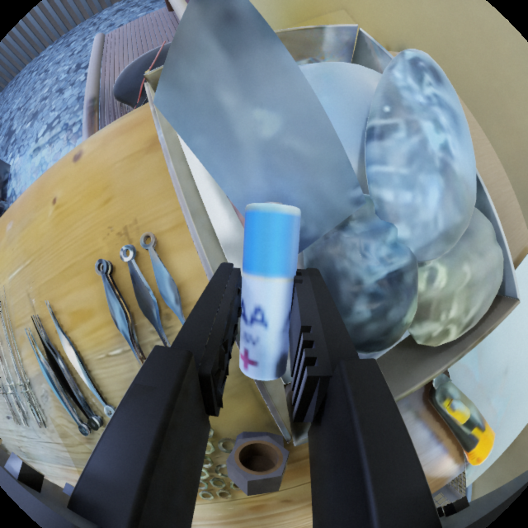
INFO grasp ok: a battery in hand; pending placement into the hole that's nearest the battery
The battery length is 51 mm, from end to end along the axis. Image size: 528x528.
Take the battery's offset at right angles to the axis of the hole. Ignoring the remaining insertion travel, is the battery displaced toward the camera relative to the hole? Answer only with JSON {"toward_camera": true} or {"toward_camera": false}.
{"toward_camera": true}
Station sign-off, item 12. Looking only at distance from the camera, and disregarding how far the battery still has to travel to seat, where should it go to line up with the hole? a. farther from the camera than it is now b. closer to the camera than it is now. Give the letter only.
a
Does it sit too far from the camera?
No.
